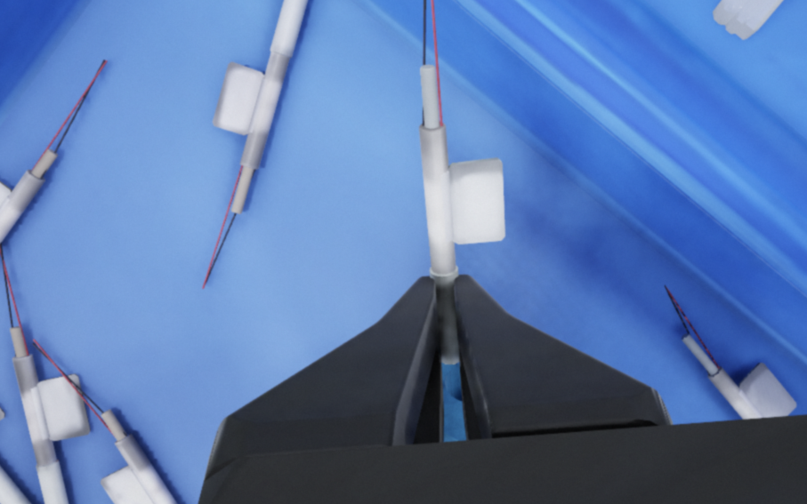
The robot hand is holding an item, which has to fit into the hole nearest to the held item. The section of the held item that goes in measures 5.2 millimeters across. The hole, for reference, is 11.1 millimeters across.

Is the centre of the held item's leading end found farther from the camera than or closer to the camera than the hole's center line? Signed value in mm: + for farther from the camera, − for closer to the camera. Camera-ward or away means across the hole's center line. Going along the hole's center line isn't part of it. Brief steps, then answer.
Leading end at (450, 357), hole at (471, 381)
Gap along the axis ≈ 11.8 mm
Pushed straight in, it lands at (453, 395)
Its miss has a component of 13.1 px closer to the camera
Scale that way ≈ 3.81 px/mm
Offset = 13.1 / 3.81 = 3.4 mm
=> -3.4
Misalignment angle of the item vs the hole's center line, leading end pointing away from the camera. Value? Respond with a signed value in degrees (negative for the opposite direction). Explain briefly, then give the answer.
If it were straight, the item would be seen about 41° from end-on
It's seen about 54° from end-on
Its back end leans 54 - 41 = 13° farther from the camera, so its leading end points closer to the camera
=> -13
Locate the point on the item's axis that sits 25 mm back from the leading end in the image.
(442, 245)
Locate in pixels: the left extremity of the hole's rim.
(444, 383)
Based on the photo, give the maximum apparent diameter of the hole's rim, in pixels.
53
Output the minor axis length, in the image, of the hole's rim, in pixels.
42
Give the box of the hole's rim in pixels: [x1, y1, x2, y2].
[445, 360, 498, 402]
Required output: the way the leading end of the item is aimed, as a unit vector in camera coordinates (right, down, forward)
[0.03, 0.85, 0.53]
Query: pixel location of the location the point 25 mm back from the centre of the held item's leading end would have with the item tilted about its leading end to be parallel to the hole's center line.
(443, 263)
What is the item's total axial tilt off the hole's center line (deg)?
13
